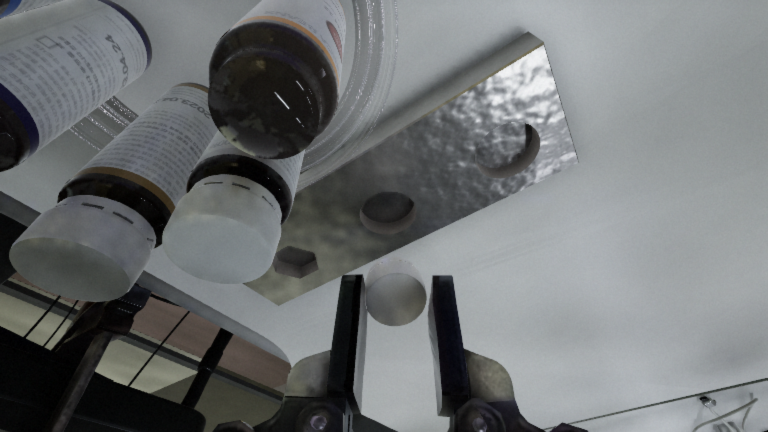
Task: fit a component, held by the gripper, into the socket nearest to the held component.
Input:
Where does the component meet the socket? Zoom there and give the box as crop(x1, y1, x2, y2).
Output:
crop(270, 150, 490, 370)
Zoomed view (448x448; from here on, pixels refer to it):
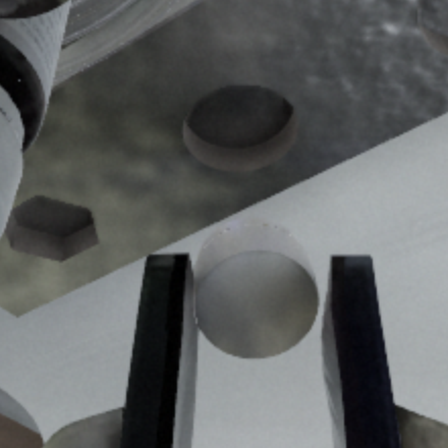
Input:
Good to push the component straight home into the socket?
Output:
Not yet. Tilt the component's back end 23.9° further from the camera, pivoting on its leading end. Shift the component 2 mm nearer to the camera. Then slide it straight in.
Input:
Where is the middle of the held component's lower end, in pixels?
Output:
[251, 267]
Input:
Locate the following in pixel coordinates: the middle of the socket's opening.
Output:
[240, 130]
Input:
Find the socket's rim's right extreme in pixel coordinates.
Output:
[298, 124]
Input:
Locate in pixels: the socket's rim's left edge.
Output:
[183, 136]
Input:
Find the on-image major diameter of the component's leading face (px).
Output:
111 px
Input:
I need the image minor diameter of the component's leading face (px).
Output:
99 px
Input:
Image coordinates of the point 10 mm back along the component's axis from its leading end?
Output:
[255, 295]
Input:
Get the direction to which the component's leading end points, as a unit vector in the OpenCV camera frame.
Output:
[-0.04, -0.30, 0.95]
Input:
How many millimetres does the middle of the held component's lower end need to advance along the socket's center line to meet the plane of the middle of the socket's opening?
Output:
36 mm
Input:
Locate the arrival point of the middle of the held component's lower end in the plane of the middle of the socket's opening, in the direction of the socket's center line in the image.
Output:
[238, 138]
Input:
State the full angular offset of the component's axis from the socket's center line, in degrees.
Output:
23.9°
